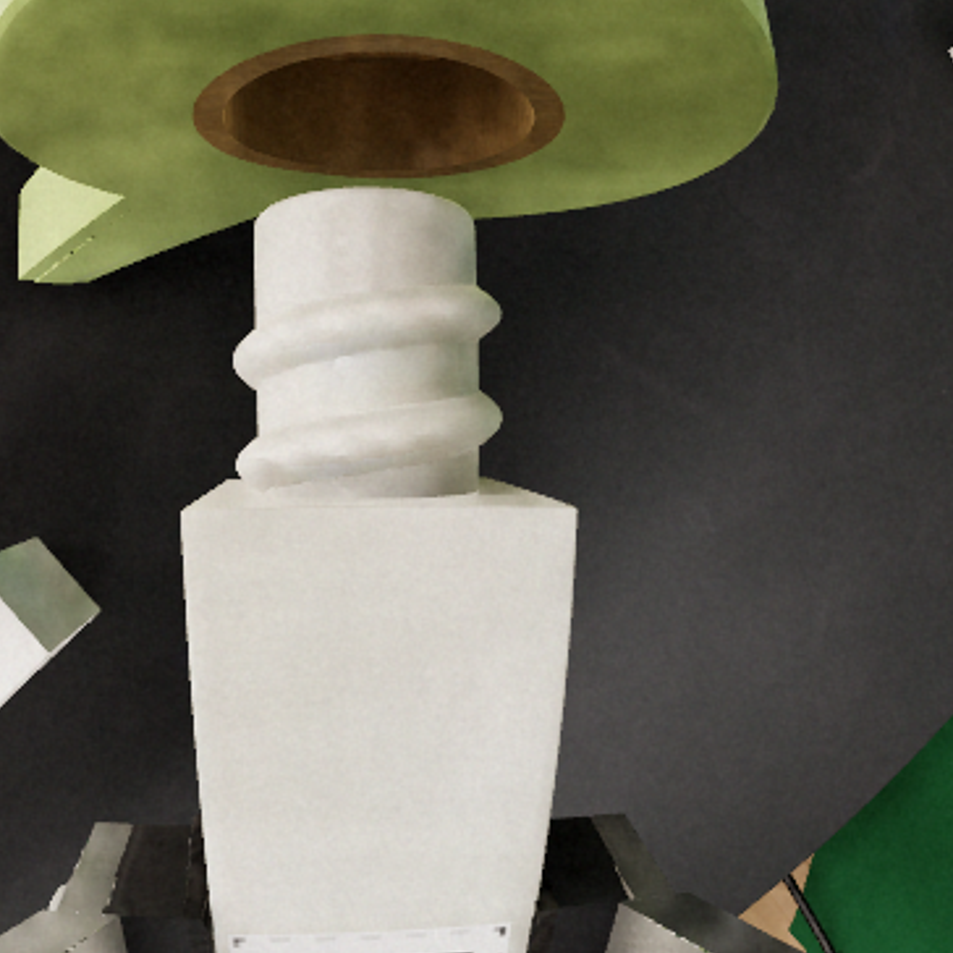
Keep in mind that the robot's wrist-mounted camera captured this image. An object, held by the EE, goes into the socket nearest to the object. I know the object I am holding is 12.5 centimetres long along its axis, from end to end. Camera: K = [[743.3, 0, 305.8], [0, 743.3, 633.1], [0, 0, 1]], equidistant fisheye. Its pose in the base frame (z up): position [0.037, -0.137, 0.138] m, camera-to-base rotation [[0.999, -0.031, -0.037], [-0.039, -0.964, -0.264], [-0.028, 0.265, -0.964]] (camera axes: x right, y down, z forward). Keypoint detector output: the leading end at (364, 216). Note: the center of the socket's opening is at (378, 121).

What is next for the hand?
It's lined up and straight, so slide it straight in.
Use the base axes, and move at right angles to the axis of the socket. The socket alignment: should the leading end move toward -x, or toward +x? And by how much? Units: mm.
+x, 1.5 mm
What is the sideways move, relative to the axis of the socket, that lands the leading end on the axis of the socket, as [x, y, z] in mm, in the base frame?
[1.5, -0.1, 0.3]
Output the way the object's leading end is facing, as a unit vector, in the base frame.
[0.02, 1.00, 0.01]
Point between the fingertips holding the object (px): (364, 873)
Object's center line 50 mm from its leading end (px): (368, 730)
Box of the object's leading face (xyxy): [254, 183, 474, 241]
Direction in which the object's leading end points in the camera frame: [-0.02, -0.96, -0.28]
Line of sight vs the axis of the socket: 66 degrees
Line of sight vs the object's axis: 74 degrees
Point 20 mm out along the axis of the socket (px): (382, 319)
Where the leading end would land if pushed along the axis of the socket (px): (362, 122)
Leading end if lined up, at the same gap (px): (381, 215)
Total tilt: 1 degree
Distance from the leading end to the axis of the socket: 1.6 mm
